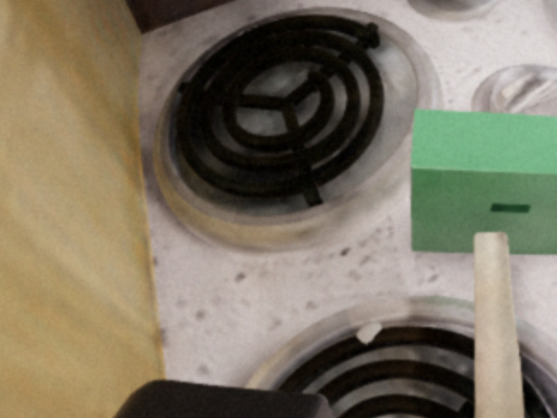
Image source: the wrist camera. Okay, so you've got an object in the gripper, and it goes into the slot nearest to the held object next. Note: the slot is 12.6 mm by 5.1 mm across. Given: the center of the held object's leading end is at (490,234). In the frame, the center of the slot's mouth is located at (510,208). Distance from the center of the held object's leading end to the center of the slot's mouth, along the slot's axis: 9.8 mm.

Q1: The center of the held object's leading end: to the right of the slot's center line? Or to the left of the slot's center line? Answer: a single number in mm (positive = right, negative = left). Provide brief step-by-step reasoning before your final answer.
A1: Leading end at (490,234), slot at (510,208)
Gap along the axis ≈ 9.8 mm
Pushed straight in, it lands at (489,207)
Its miss has a component of 20.6 px left
Scale that way ≈ 3.12 px/mm
Offset = 20.6 / 3.12 = 6.6 mm
So: -6.6

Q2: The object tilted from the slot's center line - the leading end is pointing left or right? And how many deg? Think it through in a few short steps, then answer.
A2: Leading end at (490,234)
50 mm back along its center line: (494,392)
If it were straight, that would be at (496,392)
The difference has a component of 2.4 px left
At about 3.66 px/mm, that's 2.4 / 3.66 = 0.7 mm
Its tail end leans asin(0.7 / 50) = 1° that way, so its leading end points right
So: right, 1°

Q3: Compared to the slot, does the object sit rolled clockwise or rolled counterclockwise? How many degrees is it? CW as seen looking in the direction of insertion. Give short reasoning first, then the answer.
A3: Across its leading end, its midline runs from (474,235) to (507,233)
Matched to the slot, that would run from (474,234) to (507,235)
So it's rolled about 10° counterclockwise
So: counterclockwise, 10°

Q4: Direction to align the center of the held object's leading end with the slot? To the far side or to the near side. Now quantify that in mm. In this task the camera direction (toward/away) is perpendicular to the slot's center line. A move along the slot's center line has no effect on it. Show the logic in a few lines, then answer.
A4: Leading end at (490,234), slot at (510,208)
Gap along the axis ≈ 9.8 mm
Pushed straight in, it lands at (489,207)
Its miss has a component of 1.3 px to the near side
Scale that way ≈ 1.62 px/mm
Offset = 1.3 / 1.62 = 0.8 mm
So: far side, 0.8 mm

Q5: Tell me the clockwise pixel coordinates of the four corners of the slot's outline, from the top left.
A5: (491,203), (531,204), (528,213), (490,211)

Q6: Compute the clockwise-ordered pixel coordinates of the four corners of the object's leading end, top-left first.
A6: (473,232), (506,231), (507,236), (474,237)

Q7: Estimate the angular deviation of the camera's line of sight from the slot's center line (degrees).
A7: 59°

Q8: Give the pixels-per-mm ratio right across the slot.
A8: 3.1
